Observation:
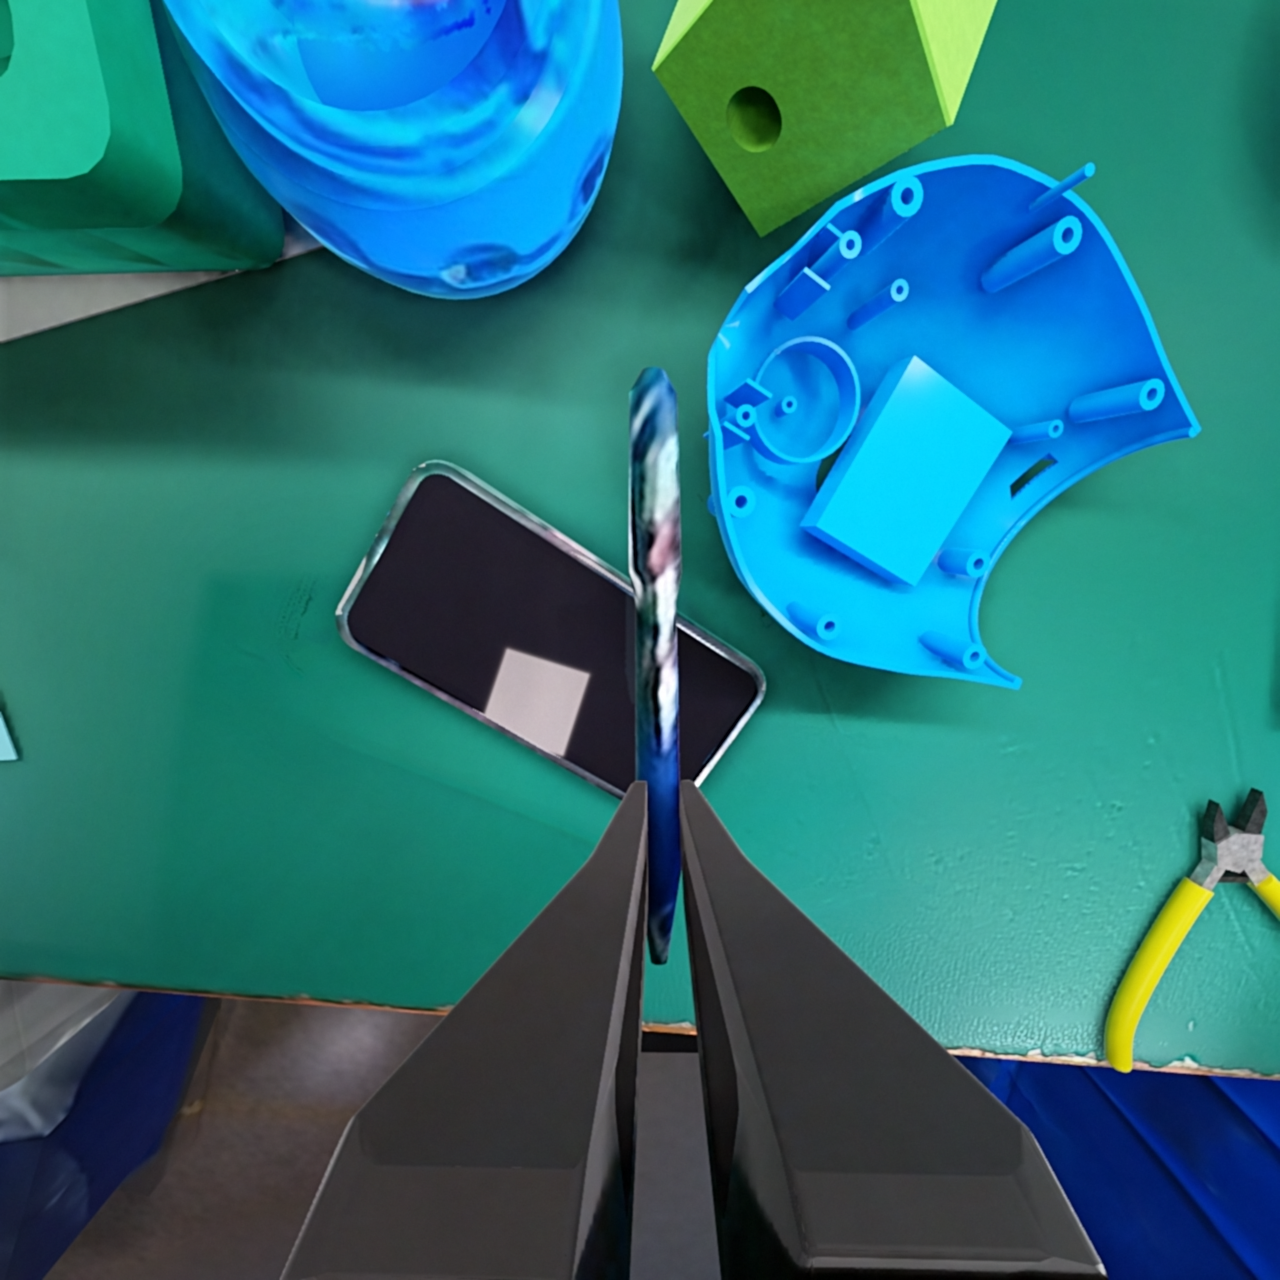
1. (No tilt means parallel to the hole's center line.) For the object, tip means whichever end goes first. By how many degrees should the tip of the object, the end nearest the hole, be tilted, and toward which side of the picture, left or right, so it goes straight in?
21° to the right
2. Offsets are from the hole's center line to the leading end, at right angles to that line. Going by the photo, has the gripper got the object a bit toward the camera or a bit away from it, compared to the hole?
A bit toward the camera, 2.2 mm.
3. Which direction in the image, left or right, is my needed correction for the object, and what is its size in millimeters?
Right, 1.3 mm
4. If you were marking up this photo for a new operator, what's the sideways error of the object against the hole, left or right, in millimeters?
Left, 1.3 mm
